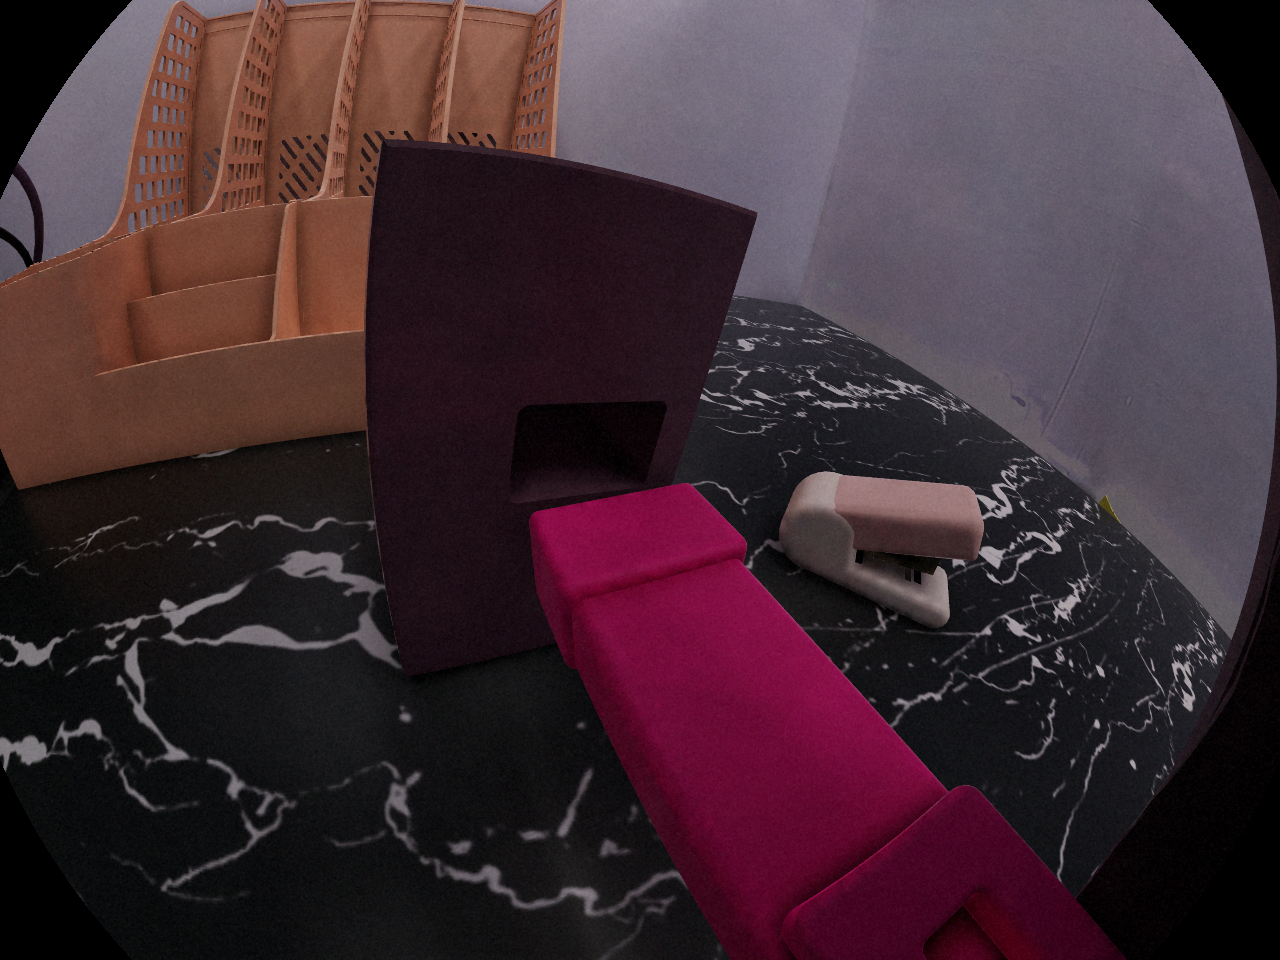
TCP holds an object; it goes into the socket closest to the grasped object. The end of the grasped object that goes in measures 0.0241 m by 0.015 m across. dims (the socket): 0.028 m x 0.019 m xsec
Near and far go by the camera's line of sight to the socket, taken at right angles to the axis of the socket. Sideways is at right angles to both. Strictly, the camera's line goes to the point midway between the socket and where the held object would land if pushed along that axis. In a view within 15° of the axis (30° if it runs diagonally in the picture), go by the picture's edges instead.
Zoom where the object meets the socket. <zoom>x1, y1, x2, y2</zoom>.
<zoom>260, 220, 1000, 960</zoom>
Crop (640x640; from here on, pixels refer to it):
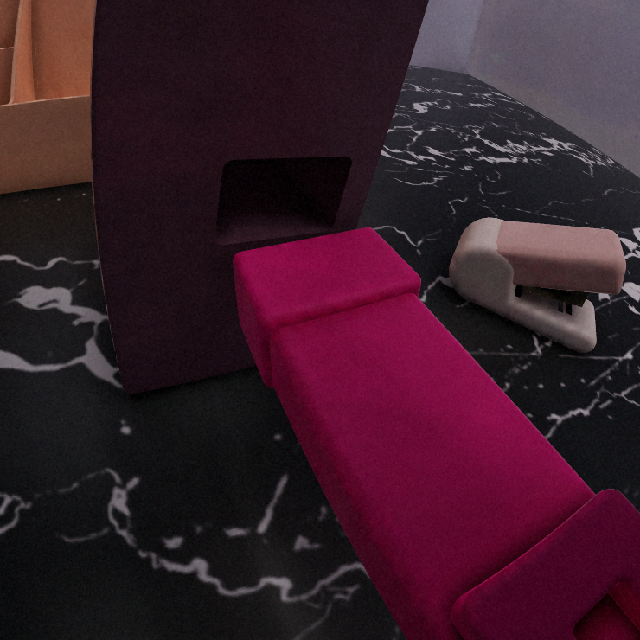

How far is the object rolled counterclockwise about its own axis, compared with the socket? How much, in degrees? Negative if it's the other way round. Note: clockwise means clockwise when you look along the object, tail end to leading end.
9

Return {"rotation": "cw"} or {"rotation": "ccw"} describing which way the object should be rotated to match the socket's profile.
{"rotation": "cw"}

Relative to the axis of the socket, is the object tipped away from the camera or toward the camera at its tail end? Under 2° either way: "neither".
Toward

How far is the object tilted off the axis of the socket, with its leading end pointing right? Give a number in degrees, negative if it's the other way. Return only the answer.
1

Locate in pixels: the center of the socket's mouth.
[284, 200]

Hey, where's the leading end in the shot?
[304, 273]

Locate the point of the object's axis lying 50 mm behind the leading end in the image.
[492, 551]

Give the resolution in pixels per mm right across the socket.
5.0

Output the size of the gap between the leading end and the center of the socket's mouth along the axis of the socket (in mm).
19.1 mm

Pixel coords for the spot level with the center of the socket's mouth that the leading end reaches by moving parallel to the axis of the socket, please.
[260, 210]
